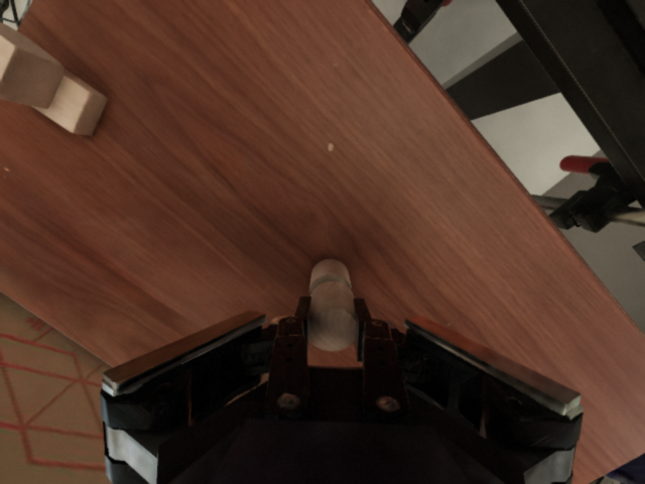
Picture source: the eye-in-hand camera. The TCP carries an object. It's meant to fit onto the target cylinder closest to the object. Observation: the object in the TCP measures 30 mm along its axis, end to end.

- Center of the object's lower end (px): (332, 300)
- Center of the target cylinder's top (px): (330, 293)
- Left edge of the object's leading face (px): (310, 300)
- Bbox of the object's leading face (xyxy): [310, 281, 354, 318]
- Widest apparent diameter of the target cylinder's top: 43 px
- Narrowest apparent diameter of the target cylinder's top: 39 px
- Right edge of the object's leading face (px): (354, 300)
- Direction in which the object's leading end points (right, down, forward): [0.03, -0.34, 0.94]
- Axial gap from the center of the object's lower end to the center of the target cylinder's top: 4.3 mm
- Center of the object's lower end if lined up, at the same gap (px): (330, 297)
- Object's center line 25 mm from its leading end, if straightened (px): (333, 322)
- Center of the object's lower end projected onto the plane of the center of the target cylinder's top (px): (332, 297)
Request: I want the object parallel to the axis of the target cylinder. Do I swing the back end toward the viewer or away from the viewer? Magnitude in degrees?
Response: Toward, 3°
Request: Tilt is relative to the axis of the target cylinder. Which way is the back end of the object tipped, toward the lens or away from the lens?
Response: Away from the lens
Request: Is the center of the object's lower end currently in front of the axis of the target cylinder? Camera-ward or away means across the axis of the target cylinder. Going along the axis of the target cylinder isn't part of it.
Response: No
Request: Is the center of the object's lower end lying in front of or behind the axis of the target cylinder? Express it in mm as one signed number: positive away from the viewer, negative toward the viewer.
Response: +2.4
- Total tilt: 4°
